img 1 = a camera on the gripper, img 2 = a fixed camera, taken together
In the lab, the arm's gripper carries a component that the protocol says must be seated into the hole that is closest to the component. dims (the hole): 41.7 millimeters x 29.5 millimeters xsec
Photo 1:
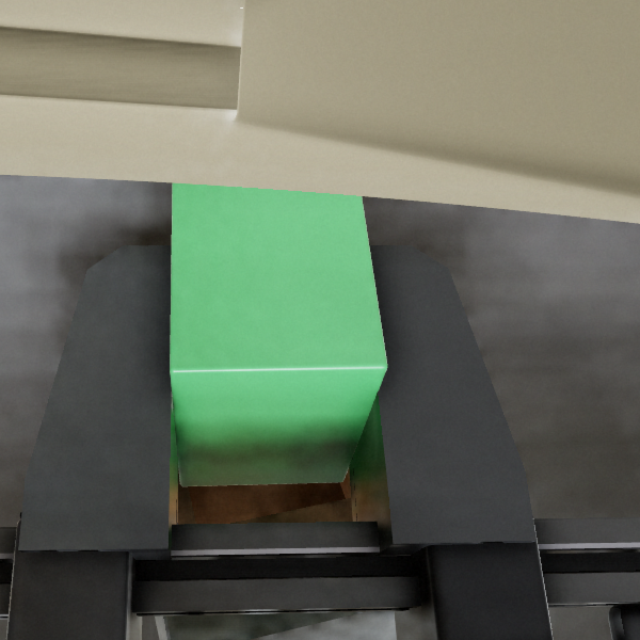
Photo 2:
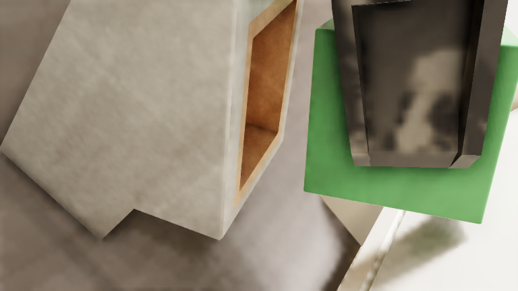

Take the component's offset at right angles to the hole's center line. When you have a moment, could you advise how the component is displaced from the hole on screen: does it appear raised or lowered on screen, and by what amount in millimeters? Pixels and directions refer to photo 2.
Raised, 2.4 mm
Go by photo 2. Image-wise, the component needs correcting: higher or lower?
Lower
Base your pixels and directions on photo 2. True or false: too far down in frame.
False
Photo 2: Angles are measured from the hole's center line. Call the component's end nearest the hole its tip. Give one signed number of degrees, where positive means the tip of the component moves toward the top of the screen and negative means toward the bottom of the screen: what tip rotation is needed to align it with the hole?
8.0
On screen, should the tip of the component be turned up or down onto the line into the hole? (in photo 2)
up
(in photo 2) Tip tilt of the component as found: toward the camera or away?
As found, the tip is tilted 1.8° away from the camera.
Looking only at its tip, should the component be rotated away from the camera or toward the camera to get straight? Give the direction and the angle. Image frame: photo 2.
Toward the camera, 1.8°
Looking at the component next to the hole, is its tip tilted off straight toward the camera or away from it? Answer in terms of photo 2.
Its tip is tilted off away from the camera.
